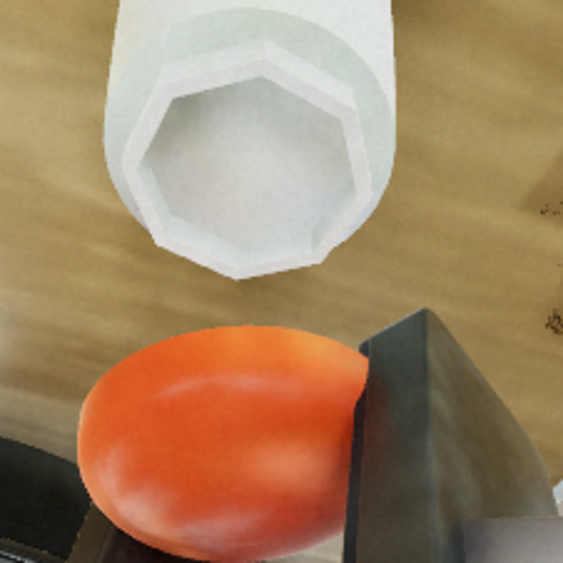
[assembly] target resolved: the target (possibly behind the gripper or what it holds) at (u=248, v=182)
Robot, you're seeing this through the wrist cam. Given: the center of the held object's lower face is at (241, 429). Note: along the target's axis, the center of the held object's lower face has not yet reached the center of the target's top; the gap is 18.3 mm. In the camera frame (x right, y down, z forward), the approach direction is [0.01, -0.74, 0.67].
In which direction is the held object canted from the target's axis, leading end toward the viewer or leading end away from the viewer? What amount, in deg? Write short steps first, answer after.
If it were straight, the held object would be seen about 51° from end-on
It's seen about 55° from end-on
Its rear end leans 55 - 51 = 4° away from the viewer, so its leading end points toward the viewer
Answer: toward, 4 deg
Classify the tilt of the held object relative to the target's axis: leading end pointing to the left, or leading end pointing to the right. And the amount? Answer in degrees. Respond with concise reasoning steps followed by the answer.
Leading end at (241, 429)
10 mm back along its center line: (246, 526)
If it were straight, that would be at (236, 521)
The difference has a component of 10.3 px to the right
At about 11.82 px/mm, that's 10.3 / 11.82 = 0.9 mm
Its rear end leans asin(0.9 / 10) = 5° that way, so its leading end points to the left
Answer: left, 5 deg
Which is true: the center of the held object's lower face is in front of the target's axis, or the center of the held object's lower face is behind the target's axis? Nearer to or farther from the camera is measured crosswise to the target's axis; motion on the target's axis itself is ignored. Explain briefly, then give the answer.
Leading end at (241, 429), target at (248, 182)
Gap along the axis ≈ 18.3 mm
Pushed straight on, it lands at (247, 299)
Its miss has a component of 116.2 px away from the viewer
Scale that way ≈ 7.96 px/mm
Offset = 116.2 / 7.96 = 14.6 mm
Answer: behind
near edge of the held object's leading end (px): (247, 322)
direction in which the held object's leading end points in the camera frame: [-0.07, -0.79, 0.61]
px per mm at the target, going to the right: 10.6
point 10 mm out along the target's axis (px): (244, 247)
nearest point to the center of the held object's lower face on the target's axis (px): (241, 312)
